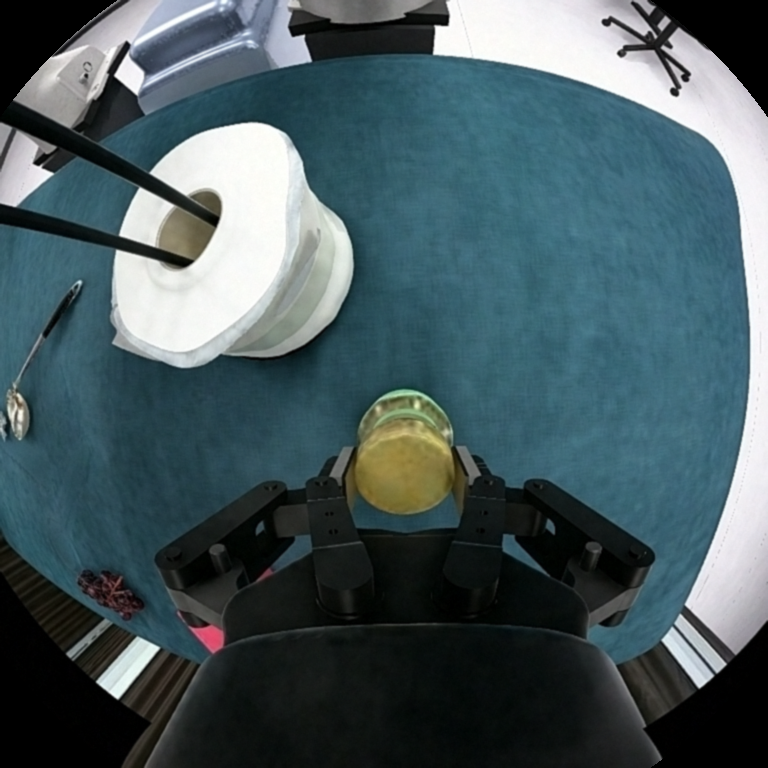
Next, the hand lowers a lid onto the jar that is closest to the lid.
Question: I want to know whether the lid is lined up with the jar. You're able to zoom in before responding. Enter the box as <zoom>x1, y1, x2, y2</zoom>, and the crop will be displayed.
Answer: <zoom>330, 370, 480, 520</zoom>
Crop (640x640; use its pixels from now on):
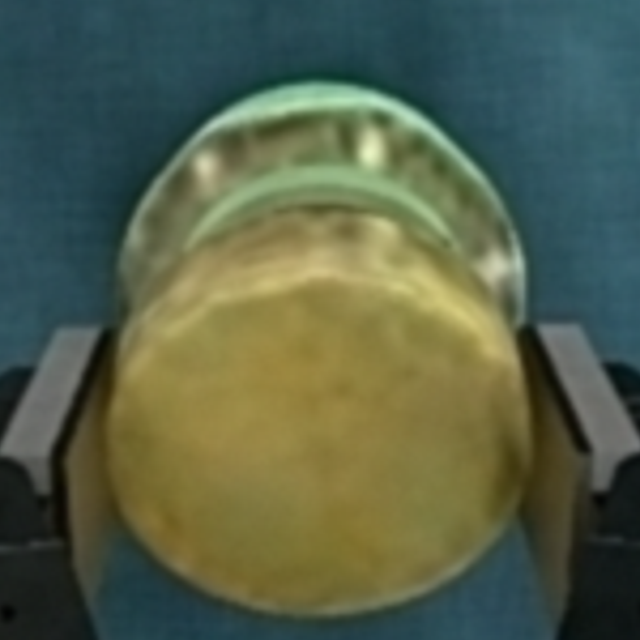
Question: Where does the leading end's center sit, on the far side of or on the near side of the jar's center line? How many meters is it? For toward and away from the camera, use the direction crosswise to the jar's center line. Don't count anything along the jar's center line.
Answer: 0.0001 m to the near side
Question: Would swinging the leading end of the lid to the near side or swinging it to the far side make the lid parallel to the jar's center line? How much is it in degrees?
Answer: 15.1° to the far side
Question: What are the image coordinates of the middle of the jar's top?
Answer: (321, 344)
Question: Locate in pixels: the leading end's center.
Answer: (317, 387)
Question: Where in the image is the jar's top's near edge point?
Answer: (319, 182)
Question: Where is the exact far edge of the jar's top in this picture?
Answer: (323, 494)
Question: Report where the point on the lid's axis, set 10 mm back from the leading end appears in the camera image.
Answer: (318, 438)
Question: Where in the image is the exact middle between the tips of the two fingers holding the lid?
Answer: (318, 420)
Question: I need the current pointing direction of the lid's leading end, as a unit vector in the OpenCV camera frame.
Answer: [0.05, -0.36, 0.93]
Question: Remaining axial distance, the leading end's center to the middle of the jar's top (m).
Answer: 0.0170 m
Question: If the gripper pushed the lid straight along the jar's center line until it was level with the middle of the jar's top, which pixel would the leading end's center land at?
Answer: (317, 343)
